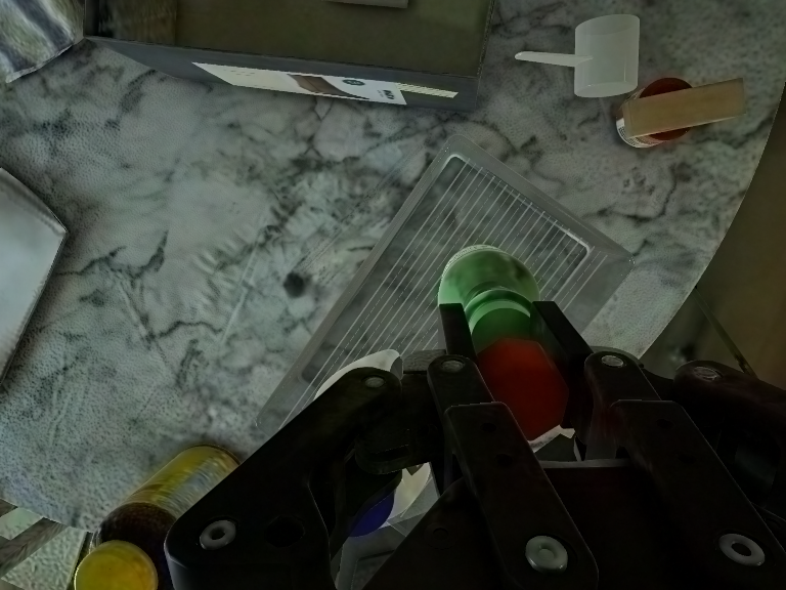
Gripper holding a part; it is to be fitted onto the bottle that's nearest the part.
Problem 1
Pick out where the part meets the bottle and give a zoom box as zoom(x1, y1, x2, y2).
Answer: zoom(360, 280, 570, 490)
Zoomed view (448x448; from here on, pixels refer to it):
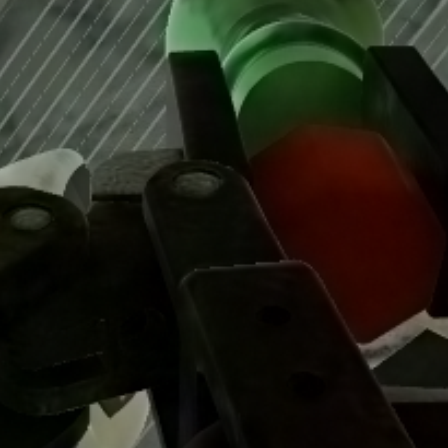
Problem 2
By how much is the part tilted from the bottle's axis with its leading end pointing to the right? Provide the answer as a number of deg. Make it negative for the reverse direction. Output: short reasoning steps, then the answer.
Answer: Leading end at (323,207)
10 mm back along its center line: (341,251)
If it were straight, that would be at (332,231)
The difference has a component of 10.1 px to the right
At about 8.58 px/mm, that's 10.1 / 8.58 = 1.2 mm
Its tail end leans asin(1.2 / 10) = 7° that way, so its leading end points to the left
Answer: -7
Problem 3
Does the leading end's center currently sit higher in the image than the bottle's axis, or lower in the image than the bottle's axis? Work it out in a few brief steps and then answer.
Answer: Leading end at (323,207), bottle at (309,132)
Gap along the axis ≈ 25.7 mm
Pushed straight on, it lands at (305,158)
Its miss has a component of 26.1 px toward the bottom of the picture
Scale that way ≈ 6.56 px/mm
Offset = 26.1 / 6.56 = 4.0 mm
Answer: lower
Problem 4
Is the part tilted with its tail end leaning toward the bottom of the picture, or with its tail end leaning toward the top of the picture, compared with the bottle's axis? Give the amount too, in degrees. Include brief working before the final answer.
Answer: Leading end at (323,207)
10 mm back along its center line: (341,251)
If it were straight, that would be at (332,231)
The difference has a component of 21.4 px toward the bottom of the picture
At about 8.13 px/mm, that's 21.4 / 8.13 = 2.6 mm
Its tail end leans asin(2.6 / 10) = 15° that way, so its leading end points toward the top of the picture
Answer: down, 15°
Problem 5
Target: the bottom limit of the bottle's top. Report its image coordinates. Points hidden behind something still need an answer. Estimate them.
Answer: (307,204)
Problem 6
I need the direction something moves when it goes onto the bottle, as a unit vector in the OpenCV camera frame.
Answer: [0.11, -0.13, 0.98]
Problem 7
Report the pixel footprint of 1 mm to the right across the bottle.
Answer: 6.8
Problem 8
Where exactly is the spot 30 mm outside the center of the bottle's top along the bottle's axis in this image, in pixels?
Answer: (332,185)
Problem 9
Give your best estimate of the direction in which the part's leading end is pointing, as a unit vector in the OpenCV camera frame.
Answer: [-0.01, -0.39, 0.92]
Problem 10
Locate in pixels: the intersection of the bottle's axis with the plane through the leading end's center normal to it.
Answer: (329,176)
